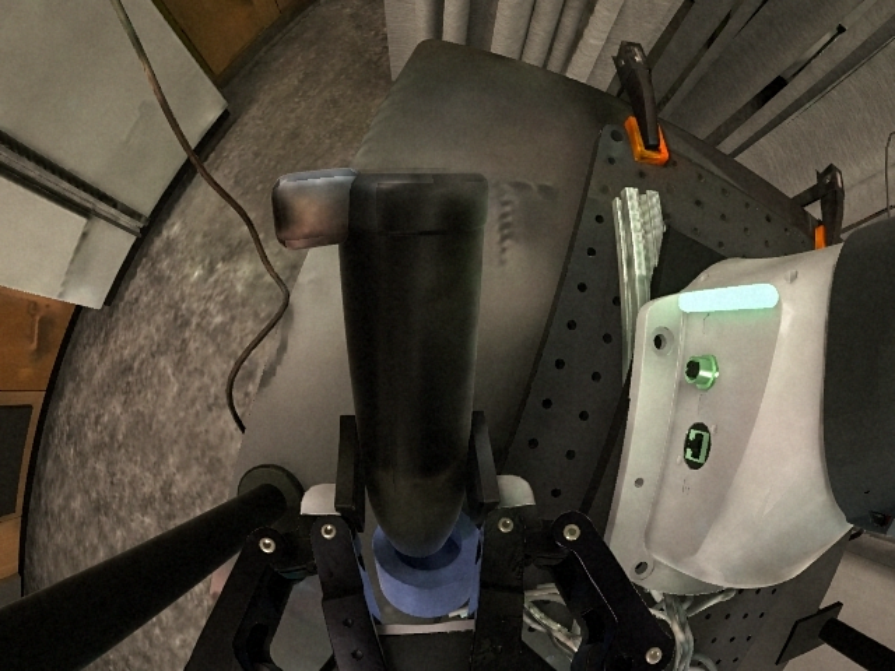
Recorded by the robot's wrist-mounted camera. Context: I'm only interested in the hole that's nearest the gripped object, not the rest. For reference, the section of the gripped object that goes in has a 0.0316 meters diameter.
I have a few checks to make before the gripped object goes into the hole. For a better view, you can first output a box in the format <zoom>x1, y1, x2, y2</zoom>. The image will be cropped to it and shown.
<zoom>240, 290, 570, 620</zoom>
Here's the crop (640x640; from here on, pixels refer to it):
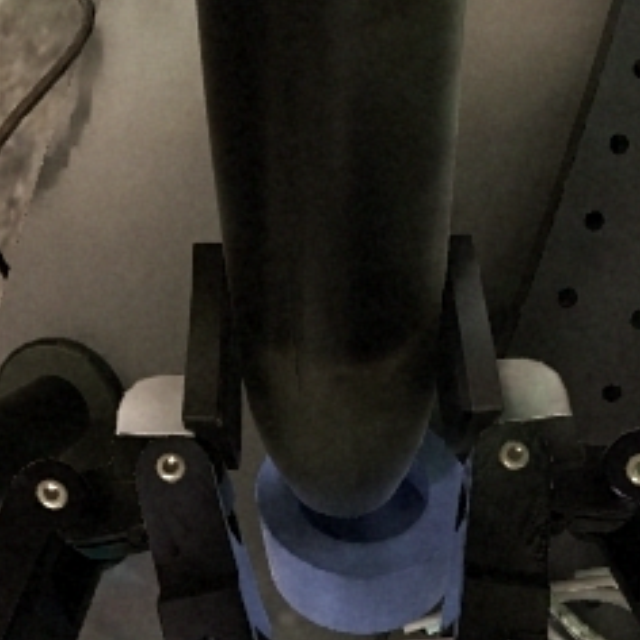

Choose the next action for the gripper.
Shift the gripped object 4 mm right. Then guide it straight in.

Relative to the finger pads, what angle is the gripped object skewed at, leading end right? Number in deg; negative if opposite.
-0.2
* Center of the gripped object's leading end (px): x=344, y=476
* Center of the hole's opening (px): x=362, y=487
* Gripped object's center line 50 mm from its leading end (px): x=338, y=330
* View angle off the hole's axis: 33.0°
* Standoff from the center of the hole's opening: 5 mm
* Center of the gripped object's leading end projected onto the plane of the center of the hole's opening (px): x=344, y=488
